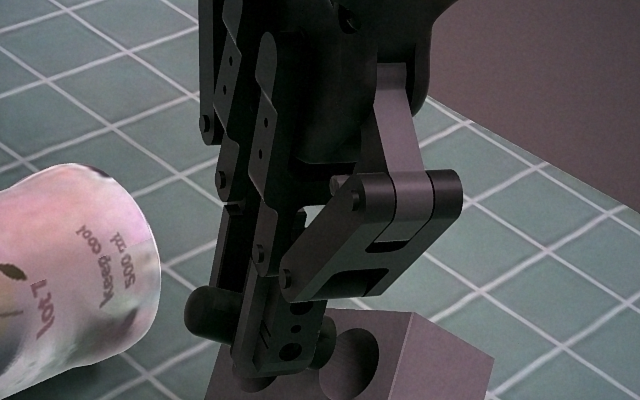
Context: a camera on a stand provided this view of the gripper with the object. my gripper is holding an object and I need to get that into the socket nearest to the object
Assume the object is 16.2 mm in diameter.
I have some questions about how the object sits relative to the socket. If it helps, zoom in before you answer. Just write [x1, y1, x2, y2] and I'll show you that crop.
[180, 130, 450, 400]
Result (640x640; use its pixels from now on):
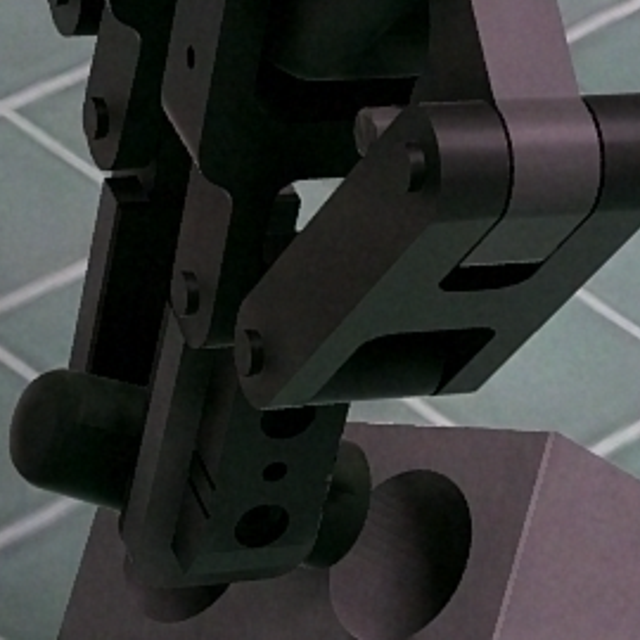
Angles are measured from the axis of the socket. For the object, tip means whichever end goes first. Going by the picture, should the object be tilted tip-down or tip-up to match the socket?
tip-down
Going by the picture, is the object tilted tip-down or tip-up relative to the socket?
tip-up
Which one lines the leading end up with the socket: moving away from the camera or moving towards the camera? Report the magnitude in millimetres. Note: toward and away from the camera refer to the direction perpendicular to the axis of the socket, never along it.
9 mm towards
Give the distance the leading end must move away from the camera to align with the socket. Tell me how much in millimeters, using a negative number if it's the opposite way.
-9
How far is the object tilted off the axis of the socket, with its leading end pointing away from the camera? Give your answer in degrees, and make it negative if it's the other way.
-6
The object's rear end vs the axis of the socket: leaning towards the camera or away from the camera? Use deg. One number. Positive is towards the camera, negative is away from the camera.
-6
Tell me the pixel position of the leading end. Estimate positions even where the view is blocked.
(328, 503)
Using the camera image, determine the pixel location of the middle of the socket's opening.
(399, 556)
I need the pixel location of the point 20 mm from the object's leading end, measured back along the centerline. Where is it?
(195, 466)
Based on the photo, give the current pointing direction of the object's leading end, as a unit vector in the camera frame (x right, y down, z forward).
[0.78, 0.26, 0.57]
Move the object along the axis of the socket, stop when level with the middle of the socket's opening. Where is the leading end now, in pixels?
(360, 520)
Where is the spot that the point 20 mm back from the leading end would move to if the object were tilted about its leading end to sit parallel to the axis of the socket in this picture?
(217, 443)
